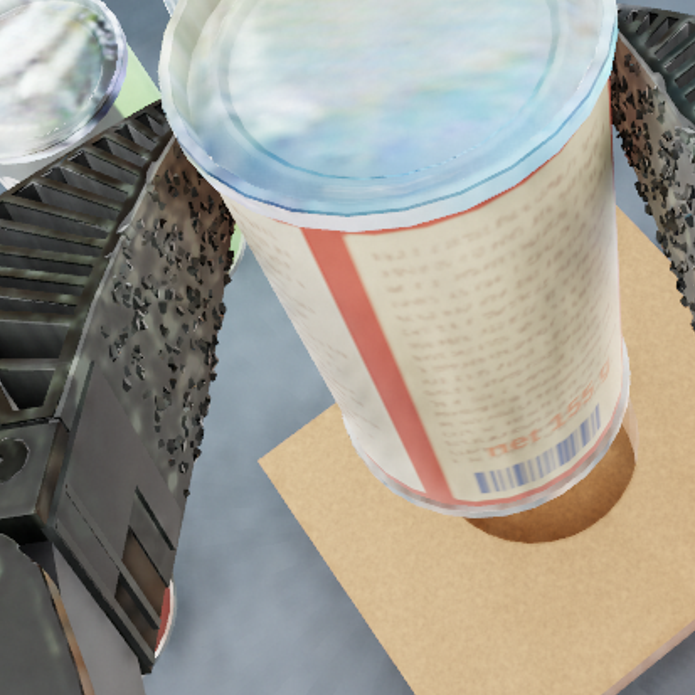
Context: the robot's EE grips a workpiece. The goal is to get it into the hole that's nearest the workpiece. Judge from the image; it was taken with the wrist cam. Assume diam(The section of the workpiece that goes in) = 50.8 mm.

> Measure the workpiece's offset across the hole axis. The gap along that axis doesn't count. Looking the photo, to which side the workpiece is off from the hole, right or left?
Left
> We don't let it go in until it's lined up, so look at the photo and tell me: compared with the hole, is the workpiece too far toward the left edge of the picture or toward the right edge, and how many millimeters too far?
Toward the left edge, 3.5 mm
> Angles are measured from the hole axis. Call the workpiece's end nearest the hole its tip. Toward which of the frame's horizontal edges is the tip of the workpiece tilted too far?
Toward the bottom edge
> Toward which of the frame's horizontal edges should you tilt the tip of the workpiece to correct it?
Toward the top edge
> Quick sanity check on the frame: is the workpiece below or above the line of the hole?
Below
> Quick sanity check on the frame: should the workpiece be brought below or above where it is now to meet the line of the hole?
Above
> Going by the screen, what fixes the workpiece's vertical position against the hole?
Bring it higher
